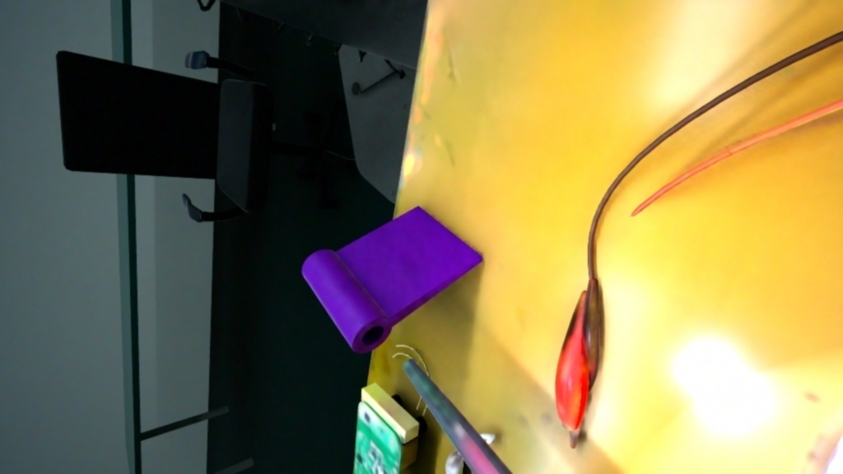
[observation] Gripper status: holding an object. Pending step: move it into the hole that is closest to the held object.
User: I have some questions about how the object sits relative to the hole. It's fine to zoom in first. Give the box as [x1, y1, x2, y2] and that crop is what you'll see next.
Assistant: [330, 290, 470, 430]
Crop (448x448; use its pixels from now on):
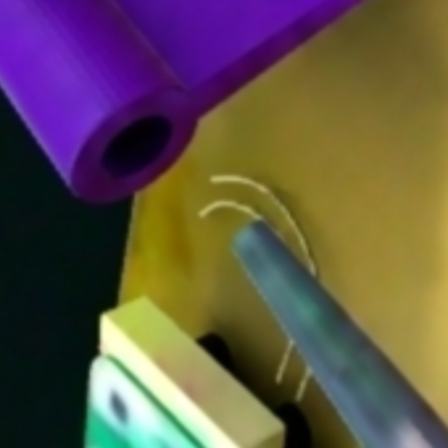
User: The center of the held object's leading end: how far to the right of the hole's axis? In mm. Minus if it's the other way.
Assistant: 4
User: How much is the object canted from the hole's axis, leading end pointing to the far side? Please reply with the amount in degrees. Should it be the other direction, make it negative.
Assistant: -6.9
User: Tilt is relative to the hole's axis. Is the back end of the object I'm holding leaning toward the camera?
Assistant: No.
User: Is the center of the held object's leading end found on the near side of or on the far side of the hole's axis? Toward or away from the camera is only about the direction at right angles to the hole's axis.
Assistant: near side
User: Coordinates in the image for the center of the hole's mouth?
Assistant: (136, 147)
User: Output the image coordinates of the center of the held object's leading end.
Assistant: (247, 233)
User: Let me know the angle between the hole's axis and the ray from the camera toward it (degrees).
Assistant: 57.6°
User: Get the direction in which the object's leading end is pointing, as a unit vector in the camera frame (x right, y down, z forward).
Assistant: [-0.61, -0.59, 0.53]
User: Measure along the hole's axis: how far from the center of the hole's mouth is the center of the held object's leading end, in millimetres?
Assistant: 21 mm
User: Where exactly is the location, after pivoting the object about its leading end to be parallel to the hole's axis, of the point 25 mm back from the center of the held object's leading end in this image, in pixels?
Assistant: (377, 399)
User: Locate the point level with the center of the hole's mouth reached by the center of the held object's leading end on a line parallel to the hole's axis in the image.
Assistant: (160, 121)
